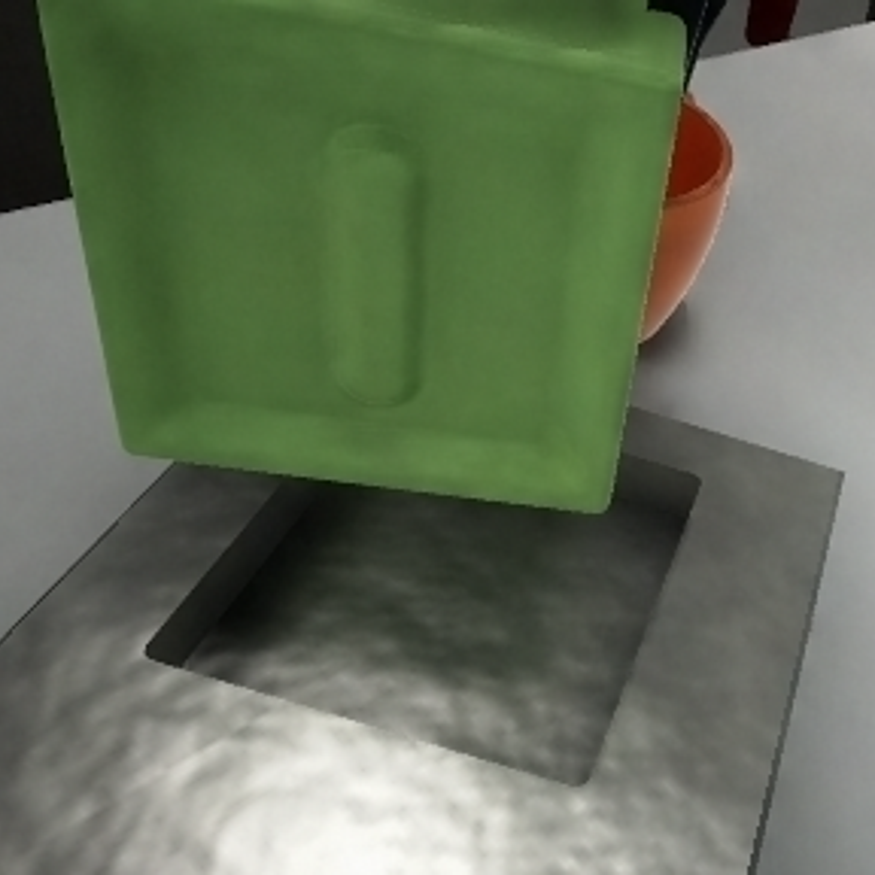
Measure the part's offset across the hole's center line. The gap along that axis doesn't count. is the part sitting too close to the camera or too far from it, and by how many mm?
too far from the camera, 17.4 mm
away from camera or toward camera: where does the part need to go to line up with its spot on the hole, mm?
toward camera, 17.4 mm
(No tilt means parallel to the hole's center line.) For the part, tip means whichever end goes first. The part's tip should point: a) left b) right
b
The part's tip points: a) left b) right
a
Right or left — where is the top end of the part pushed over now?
It is pushed over to the right.
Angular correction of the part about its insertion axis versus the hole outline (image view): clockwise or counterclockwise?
clockwise
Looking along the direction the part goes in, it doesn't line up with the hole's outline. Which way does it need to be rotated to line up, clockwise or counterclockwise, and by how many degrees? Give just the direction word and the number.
clockwise 13
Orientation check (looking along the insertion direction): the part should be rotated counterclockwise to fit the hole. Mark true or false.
False
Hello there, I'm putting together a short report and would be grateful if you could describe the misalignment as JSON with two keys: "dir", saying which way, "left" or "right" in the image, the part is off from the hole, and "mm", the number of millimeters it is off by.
{"dir": "left", "mm": 4.9}
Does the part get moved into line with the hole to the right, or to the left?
right
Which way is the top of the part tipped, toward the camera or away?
away
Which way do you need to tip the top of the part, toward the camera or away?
toward
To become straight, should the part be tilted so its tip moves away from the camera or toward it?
It should be tilted so its tip moves away from the camera.
